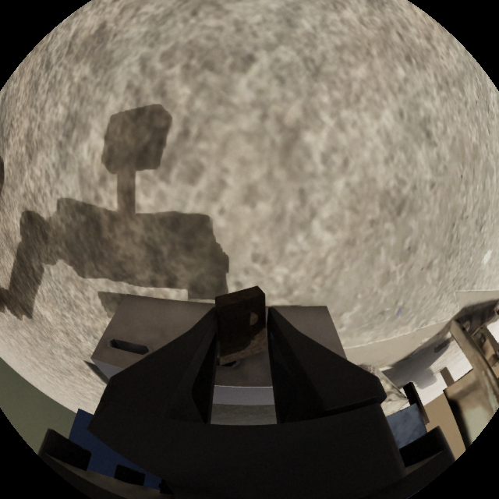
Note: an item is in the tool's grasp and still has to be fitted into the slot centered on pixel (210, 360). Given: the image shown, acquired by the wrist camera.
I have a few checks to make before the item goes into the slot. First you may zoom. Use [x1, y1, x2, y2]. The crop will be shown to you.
[140, 230, 340, 430]
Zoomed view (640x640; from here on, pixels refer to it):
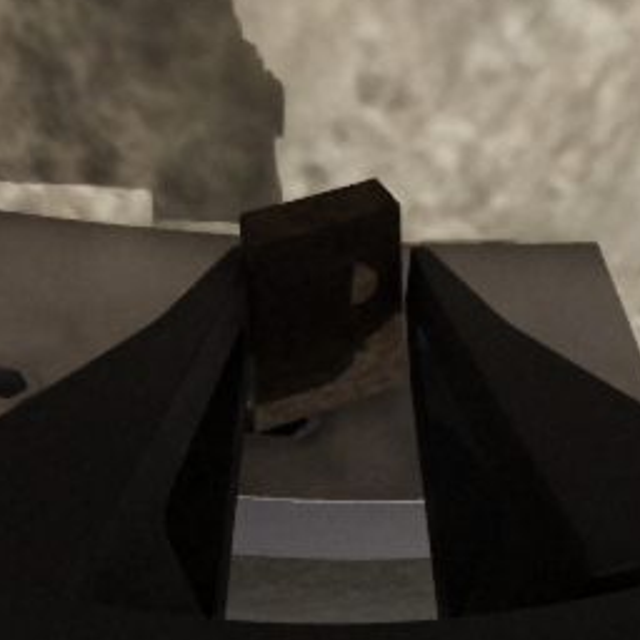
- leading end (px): [330, 407]
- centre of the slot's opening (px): [224, 415]
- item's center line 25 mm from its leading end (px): [327, 335]
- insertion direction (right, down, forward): [-0.07, 0.87, 0.49]
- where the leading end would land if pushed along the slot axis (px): [329, 417]
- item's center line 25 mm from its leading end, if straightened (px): [336, 341]
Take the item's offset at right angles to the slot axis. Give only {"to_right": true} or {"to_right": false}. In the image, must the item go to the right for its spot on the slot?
{"to_right": false}
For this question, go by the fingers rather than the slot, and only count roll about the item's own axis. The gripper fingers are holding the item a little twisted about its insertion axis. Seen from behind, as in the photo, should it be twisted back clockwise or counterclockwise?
Clockwise
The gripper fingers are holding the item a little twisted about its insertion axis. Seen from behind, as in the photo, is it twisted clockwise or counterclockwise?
Counterclockwise
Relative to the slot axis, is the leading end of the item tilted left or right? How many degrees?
4° right
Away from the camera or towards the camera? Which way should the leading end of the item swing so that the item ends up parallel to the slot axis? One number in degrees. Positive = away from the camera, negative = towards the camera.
+4
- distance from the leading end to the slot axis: 23 mm
